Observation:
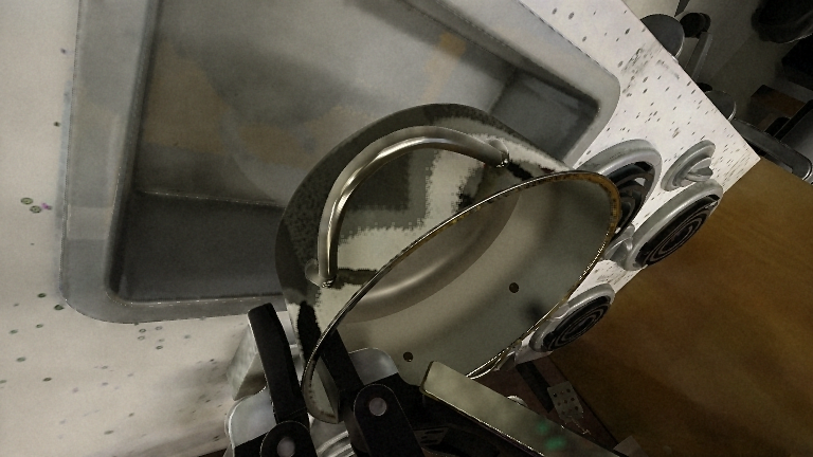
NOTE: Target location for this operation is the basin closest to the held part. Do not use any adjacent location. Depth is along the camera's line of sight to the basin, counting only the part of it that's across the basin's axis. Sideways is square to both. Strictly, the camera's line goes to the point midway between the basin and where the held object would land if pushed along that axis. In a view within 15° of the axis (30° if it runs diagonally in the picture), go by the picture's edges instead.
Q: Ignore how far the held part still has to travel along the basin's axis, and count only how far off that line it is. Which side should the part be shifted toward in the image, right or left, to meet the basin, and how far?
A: Right, 8.6 mm
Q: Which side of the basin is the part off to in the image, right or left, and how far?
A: Left, 8.6 mm
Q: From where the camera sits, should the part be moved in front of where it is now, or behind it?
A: behind
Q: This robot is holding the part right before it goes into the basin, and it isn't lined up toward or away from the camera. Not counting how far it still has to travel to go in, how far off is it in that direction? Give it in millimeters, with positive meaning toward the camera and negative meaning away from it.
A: +8.2 mm
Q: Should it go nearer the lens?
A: No
